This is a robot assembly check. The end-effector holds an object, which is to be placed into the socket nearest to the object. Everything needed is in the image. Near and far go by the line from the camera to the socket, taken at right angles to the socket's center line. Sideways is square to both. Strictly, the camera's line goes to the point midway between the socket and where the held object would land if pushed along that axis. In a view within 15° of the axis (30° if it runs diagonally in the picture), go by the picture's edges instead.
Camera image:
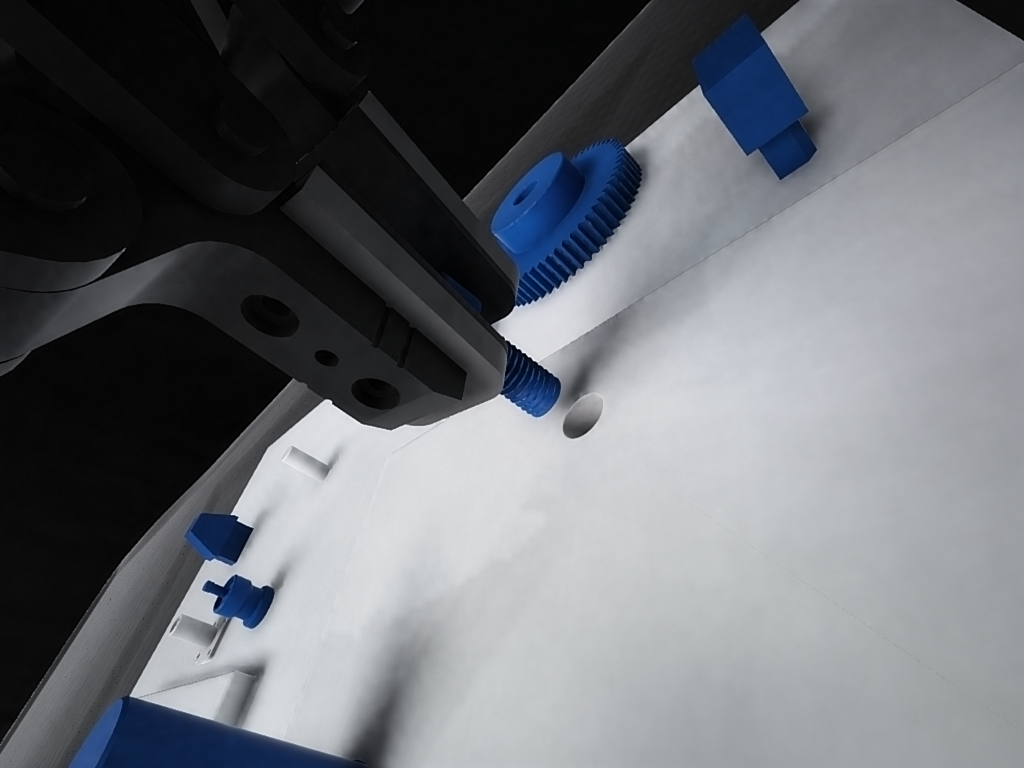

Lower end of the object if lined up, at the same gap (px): [561, 399]
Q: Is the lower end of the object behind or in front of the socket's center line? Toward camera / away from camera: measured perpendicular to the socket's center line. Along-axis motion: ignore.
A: Behind
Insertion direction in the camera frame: [0.72, 0.55, 0.43]
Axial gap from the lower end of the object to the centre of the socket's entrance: 5.3 mm
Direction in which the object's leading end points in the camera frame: [0.73, 0.53, 0.43]
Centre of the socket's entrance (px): [582, 415]
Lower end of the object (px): [545, 397]
